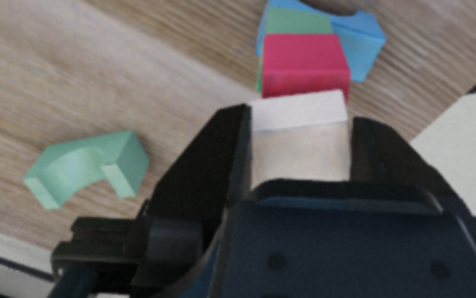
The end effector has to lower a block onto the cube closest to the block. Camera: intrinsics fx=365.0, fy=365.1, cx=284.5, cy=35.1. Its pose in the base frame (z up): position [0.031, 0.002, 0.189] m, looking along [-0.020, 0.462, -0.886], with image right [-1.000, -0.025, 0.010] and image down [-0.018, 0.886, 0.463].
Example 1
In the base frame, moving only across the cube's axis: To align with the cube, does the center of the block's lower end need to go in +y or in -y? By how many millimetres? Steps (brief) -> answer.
Move right ≈ 1.7 mm, along [-0.99, -0.11, 0.00]
Move away from the camera ≈ -4.5 mm, along [-0.11, 0.99, 0.00]
y: 1.7 × -0.11 + -4.5 × 0.99 = -4.6 mm
Answer: -y, 4.6 mm
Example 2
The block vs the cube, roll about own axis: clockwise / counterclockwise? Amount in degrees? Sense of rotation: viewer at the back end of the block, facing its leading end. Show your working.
Across its leading end, its midline runs from [256, 132] to [345, 122]
Matched to the cube, that would run from [256, 126] to [345, 128]
So it's rolled about 10° counterclockwise
Answer: Counterclockwise, 10 degrees
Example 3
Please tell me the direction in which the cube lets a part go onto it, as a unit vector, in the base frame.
[0.00, 0.00, -1.00]
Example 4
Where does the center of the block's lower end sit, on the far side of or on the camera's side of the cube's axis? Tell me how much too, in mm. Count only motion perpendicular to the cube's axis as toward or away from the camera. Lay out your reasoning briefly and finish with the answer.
Leading end at [300, 127], cube at [304, 109]
Gap along the axis ≈ 3.7 mm
Pushed straight on, it lands at [300, 119]
Its miss has a component of 10.2 px away from the camera
Scale that way ≈ 2.26 px/mm
Offset = 10.2 / 2.26 = 4.5 mm
Answer: Far side, 4.5 mm
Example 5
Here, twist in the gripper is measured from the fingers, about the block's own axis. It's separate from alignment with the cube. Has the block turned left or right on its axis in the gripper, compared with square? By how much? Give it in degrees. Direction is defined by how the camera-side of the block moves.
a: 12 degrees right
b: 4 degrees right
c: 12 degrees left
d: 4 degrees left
c
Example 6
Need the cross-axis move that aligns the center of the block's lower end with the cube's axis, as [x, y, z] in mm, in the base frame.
[-1.2, -4.7, 0.0]
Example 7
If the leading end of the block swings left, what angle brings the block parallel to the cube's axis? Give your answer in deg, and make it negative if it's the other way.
1
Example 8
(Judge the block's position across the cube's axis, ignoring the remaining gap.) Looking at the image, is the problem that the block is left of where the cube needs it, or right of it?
It's left of it.
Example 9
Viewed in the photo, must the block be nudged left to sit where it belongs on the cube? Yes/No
No
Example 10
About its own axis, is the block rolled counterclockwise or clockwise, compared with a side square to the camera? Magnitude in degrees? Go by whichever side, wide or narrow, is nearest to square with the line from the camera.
Counterclockwise, 6 degrees
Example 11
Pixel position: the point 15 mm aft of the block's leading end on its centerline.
[302, 161]
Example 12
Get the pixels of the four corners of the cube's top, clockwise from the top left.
[261, 71], [352, 72], [342, 143], [261, 142]
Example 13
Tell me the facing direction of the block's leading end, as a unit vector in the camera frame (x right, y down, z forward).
[0.00, -0.49, 0.87]
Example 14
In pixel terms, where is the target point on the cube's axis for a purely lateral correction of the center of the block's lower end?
[304, 116]
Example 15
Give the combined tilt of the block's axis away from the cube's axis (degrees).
2 degrees
